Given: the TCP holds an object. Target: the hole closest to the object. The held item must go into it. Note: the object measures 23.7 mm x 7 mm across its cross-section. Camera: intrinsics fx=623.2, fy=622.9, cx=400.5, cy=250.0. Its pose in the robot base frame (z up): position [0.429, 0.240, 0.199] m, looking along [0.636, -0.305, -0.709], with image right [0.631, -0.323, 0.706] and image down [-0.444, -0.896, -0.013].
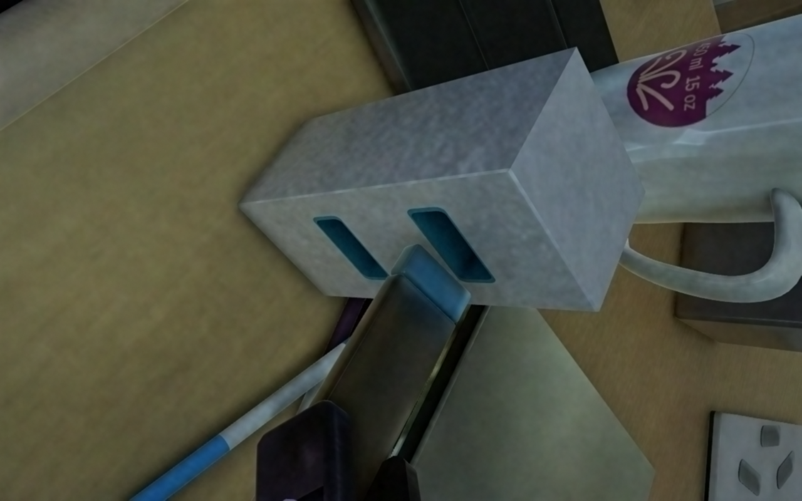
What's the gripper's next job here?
Roll the object 11 degrees clockwise, as seen from its rear end. Then guide it straight in.
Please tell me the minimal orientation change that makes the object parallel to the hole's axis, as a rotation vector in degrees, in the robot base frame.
[0, 0, 0]
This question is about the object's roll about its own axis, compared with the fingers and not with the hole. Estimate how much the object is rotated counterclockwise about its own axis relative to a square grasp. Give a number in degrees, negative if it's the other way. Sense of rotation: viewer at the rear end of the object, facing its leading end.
11
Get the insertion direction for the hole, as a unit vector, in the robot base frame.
[0.92, 0.38, 0.00]
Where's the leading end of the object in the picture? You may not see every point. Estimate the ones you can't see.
[439, 269]
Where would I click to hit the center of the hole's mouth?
[452, 247]
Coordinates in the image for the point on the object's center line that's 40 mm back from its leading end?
[371, 391]
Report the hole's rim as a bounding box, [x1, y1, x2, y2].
[408, 210, 493, 279]
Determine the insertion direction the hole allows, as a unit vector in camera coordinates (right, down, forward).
[0.46, -0.75, 0.47]
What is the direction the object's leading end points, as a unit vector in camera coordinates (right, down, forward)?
[0.46, -0.76, 0.47]
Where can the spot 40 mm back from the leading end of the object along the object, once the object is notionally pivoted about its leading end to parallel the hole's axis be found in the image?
[371, 391]
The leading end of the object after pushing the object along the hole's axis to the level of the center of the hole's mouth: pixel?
[452, 247]
